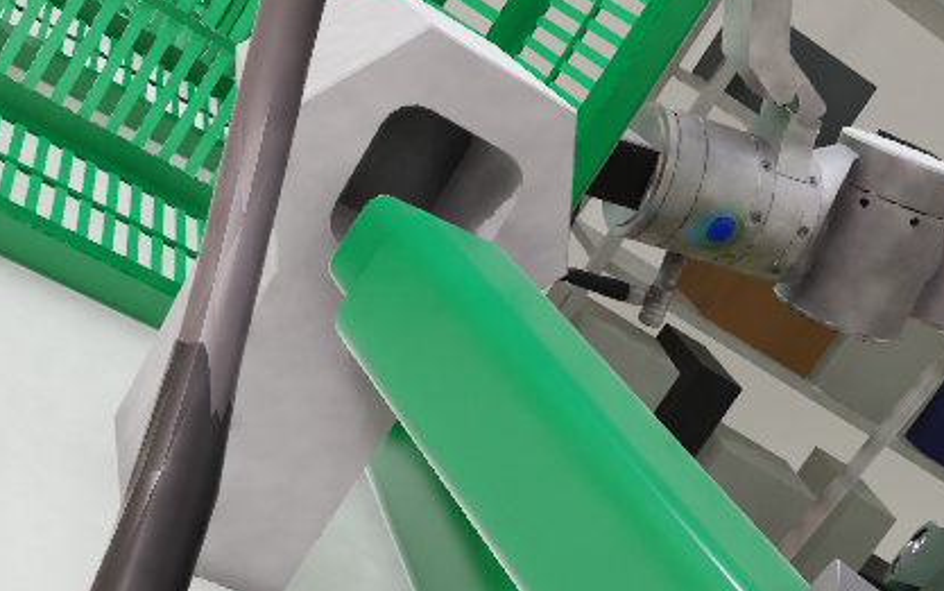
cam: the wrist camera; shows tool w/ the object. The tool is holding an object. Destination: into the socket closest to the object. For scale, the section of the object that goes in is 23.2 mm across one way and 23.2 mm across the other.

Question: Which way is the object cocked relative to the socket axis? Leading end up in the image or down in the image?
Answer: Up
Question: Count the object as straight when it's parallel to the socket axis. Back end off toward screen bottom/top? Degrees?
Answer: Toward screen bottom, 13°
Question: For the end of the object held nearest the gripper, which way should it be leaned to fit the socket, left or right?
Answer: left
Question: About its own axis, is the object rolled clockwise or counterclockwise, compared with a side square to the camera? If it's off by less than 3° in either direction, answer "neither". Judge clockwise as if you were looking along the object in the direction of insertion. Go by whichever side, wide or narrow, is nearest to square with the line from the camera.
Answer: Counterclockwise
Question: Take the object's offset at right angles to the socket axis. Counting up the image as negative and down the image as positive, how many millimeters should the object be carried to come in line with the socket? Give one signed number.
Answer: -4.9 mm
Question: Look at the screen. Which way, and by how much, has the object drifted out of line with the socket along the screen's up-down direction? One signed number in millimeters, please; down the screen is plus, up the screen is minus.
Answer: +4.9 mm
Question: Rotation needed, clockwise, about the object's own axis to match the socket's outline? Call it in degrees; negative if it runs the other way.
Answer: -1
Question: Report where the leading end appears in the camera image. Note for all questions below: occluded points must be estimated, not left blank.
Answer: (386, 246)
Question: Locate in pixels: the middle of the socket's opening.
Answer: (427, 201)
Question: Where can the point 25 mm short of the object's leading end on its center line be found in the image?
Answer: (455, 332)
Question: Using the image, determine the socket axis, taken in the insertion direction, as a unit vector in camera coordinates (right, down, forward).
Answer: [-0.30, -0.39, 0.87]
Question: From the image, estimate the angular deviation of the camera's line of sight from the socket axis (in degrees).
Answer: 21
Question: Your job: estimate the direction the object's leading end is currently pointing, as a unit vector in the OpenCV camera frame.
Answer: [-0.49, -0.55, 0.68]
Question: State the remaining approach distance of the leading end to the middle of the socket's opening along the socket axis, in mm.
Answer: 5.8 mm
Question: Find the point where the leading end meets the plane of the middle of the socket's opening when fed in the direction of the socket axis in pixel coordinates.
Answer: (379, 235)
